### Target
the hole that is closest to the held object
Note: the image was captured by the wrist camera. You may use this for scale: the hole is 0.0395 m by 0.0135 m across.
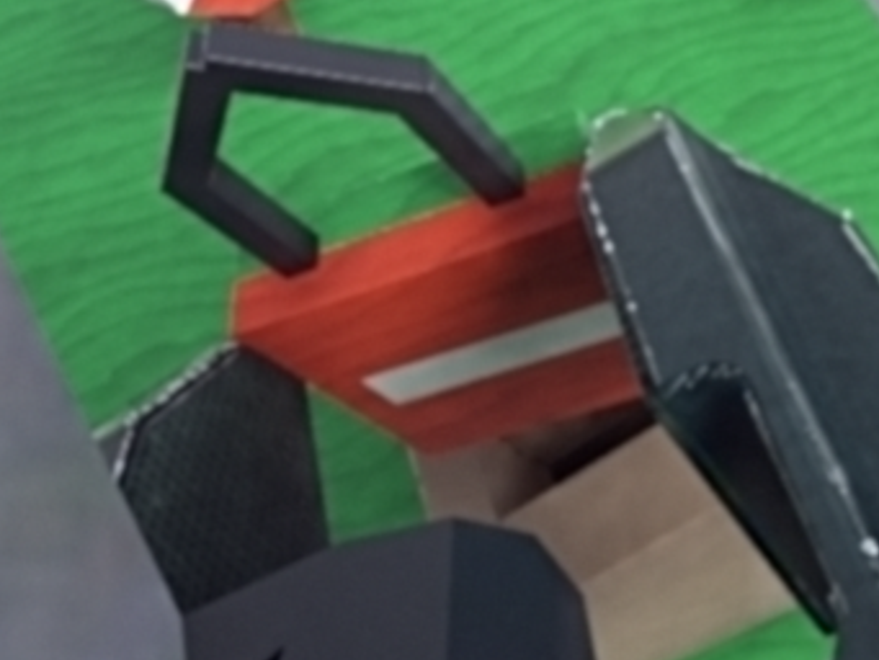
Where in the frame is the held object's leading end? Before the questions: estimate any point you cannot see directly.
x=567, y=368

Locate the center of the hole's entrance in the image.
x=608, y=395

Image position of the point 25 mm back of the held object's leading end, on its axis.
x=467, y=279

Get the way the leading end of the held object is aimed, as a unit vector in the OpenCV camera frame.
[0.40, 0.55, 0.73]

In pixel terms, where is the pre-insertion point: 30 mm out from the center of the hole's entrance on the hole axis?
x=486, y=320

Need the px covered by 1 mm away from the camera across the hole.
6.9

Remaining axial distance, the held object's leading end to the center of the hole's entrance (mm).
13 mm

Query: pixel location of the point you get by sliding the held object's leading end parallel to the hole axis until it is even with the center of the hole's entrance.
x=613, y=396

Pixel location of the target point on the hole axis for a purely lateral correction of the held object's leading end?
x=561, y=367

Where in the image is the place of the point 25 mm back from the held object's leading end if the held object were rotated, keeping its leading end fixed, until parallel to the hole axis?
x=454, y=297

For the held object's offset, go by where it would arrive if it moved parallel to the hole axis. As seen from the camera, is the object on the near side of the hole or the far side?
near

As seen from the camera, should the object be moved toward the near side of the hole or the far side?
far

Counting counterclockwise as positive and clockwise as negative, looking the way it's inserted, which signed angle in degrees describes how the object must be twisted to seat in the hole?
13.7°

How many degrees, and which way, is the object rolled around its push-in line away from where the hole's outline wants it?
13.7° clockwise.

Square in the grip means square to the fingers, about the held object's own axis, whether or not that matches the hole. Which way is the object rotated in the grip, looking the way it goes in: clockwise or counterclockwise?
clockwise

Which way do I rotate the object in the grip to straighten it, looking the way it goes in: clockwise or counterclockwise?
counterclockwise

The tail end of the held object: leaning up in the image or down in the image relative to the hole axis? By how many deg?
5.1 deg up

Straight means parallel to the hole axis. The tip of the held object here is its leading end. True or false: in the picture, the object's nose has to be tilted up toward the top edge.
True
